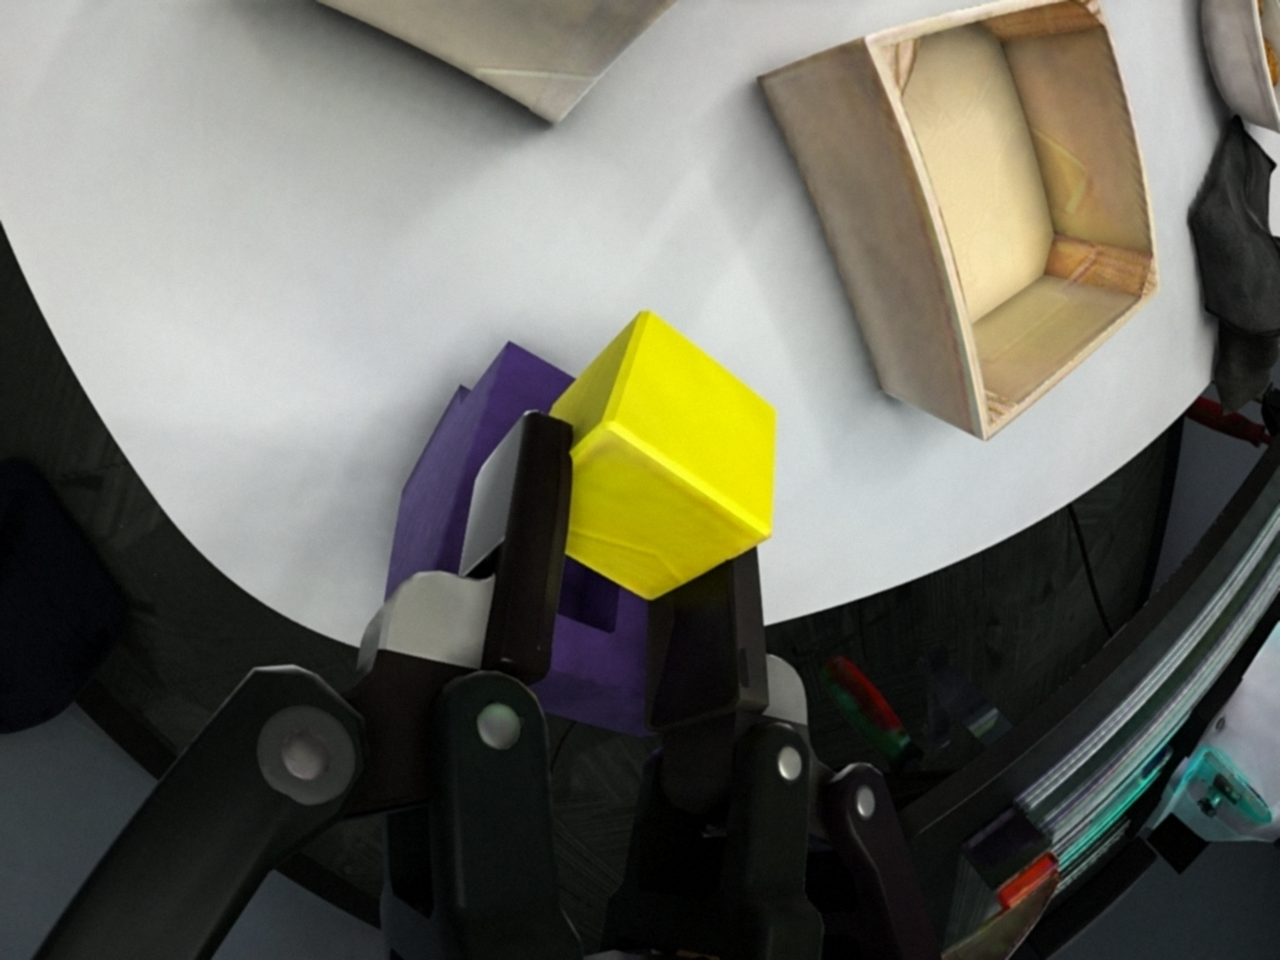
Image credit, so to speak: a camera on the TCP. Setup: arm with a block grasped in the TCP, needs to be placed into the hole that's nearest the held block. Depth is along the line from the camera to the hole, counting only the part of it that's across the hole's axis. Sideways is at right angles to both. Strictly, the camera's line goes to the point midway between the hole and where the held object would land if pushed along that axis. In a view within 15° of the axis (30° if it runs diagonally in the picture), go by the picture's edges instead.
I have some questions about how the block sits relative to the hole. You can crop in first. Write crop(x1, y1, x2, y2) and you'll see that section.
crop(400, 320, 850, 770)
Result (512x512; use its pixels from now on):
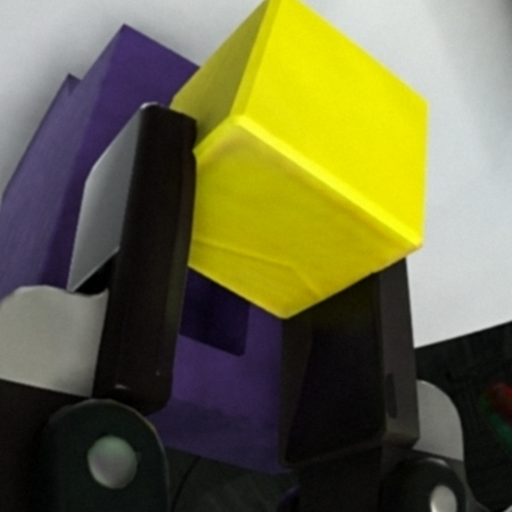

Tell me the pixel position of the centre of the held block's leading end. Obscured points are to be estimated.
(225, 206)

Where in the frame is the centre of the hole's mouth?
(181, 257)

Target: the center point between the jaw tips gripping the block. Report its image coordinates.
(248, 185)

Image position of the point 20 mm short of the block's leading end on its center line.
(305, 145)

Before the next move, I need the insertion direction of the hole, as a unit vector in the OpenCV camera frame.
[-0.60, 0.45, 0.66]

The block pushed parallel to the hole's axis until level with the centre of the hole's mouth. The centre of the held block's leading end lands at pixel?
(165, 252)

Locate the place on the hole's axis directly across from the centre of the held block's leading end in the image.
(242, 212)

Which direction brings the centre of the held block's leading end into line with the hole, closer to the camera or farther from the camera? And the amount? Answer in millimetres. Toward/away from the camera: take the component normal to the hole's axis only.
2.3 mm farther

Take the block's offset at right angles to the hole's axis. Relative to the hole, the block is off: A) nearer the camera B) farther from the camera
A

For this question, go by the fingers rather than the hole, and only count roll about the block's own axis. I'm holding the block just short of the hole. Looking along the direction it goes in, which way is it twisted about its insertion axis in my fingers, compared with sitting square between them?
Clockwise

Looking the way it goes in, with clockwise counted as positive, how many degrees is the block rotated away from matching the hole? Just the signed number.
+7

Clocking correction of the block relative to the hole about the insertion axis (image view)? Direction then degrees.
CCW 7 deg

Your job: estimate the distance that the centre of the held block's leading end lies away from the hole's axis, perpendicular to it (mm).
3.3
